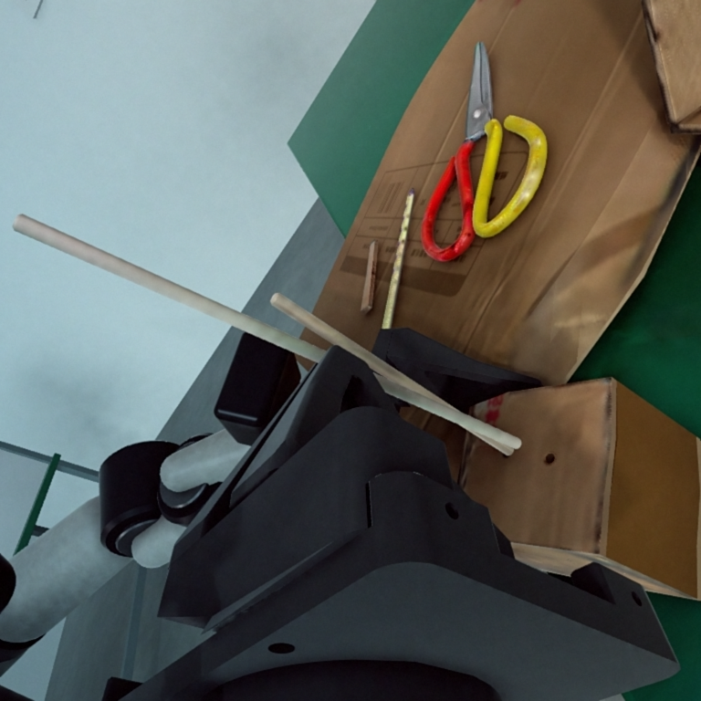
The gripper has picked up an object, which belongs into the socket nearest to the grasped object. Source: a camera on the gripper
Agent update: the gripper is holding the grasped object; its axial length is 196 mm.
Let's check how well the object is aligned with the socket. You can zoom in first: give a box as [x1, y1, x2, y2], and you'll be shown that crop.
[450, 410, 580, 540]
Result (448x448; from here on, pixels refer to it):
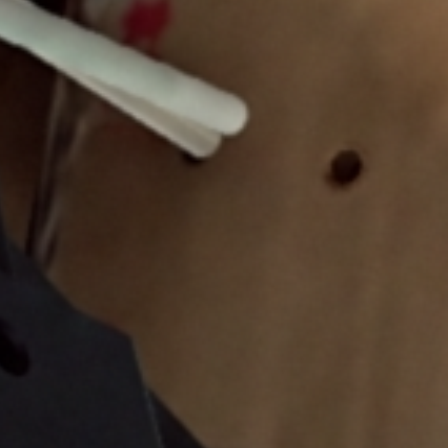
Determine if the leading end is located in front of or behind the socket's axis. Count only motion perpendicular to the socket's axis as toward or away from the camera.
behind
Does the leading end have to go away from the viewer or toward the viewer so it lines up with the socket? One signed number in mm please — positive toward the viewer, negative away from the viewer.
+9
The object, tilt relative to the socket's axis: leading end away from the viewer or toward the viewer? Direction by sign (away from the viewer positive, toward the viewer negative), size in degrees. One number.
+4
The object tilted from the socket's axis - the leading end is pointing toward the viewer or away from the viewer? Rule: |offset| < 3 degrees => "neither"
away
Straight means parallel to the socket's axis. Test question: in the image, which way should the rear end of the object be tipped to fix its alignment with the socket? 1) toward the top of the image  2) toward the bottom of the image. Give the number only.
1
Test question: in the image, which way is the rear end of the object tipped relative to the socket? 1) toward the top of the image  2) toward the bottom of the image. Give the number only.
2
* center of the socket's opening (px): (346, 166)
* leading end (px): (234, 116)
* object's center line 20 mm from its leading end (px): (132, 72)
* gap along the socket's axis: 11 mm
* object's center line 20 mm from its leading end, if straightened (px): (128, 60)
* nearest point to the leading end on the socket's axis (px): (289, 136)
